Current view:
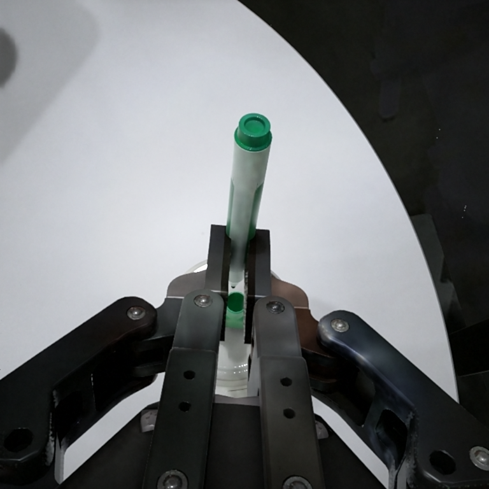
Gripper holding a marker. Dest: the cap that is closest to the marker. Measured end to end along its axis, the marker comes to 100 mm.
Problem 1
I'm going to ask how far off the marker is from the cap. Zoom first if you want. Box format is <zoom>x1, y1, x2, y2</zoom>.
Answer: <zoom>170, 250, 270, 350</zoom>
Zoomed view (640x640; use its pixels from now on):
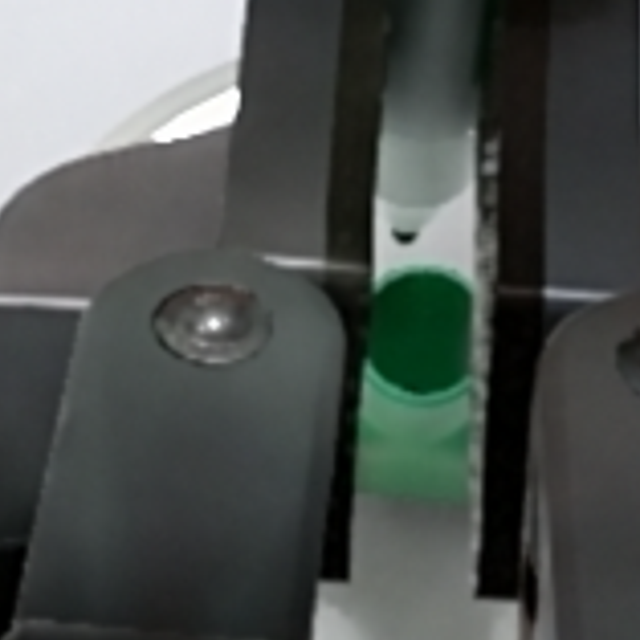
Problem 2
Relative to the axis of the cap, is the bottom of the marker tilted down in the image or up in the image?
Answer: Down
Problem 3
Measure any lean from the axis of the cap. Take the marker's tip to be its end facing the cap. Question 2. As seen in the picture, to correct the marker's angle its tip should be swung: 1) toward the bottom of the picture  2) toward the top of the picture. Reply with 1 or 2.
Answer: 2
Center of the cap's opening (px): (423, 332)
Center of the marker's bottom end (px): (403, 245)
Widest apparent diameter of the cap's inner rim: 127 px
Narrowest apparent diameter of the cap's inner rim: 124 px
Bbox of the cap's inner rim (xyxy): [359, 270, 486, 395]
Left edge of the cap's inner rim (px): (359, 331)
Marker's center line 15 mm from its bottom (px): (416, 142)
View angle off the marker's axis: 26°
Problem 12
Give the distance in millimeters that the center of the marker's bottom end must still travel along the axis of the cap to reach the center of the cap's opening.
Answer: Unclear when looking along the axis: roughly 17 to 44 mm. A look from the side would settle it.
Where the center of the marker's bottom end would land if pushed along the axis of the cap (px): (391, 332)
